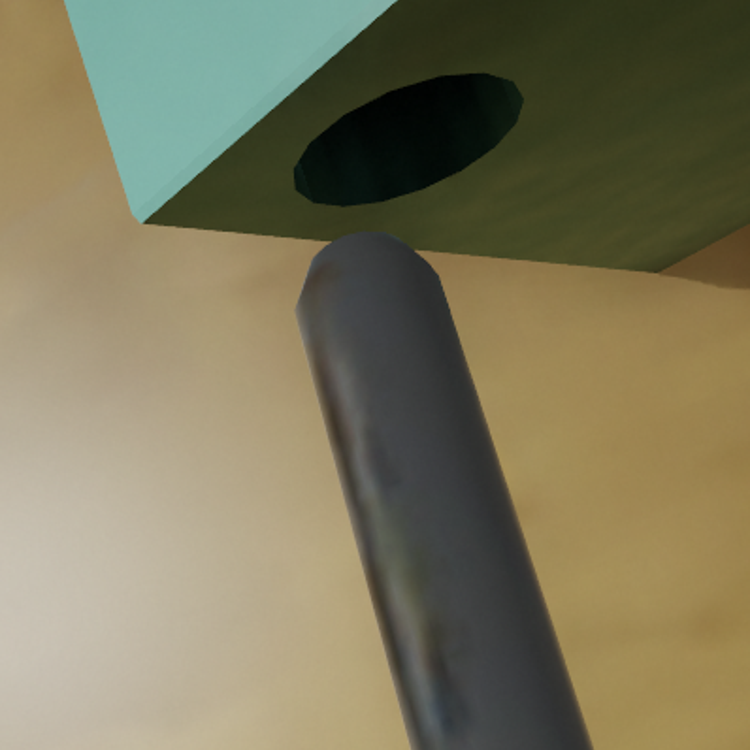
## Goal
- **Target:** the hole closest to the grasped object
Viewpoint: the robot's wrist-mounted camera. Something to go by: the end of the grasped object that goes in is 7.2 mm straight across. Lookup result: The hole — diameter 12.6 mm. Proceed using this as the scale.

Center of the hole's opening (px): (408, 145)
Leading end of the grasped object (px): (356, 265)
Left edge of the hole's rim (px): (294, 188)
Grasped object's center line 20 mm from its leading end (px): (469, 644)
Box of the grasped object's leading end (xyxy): [291, 219, 420, 306]
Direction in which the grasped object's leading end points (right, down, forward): [-0.24, -0.90, 0.35]
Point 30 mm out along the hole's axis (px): (594, 689)
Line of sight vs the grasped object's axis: 54 degrees
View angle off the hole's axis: 67 degrees
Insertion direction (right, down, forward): [-0.31, -0.95, 0.08]
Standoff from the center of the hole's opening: 6.7 mm
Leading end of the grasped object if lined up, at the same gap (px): (448, 263)
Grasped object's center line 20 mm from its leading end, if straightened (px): (488, 657)
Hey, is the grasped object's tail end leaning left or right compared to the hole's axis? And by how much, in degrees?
Left, 1 degree
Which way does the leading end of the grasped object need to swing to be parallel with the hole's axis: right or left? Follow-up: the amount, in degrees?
Left, 1 degree
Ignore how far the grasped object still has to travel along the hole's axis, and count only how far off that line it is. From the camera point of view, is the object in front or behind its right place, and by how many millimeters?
In front, 4.7 mm
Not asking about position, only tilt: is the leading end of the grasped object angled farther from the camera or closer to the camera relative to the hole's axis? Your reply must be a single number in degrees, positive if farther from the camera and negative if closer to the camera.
16
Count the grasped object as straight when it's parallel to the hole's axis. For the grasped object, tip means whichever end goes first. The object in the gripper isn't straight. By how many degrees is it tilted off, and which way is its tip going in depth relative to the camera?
16°, tip away from the camera
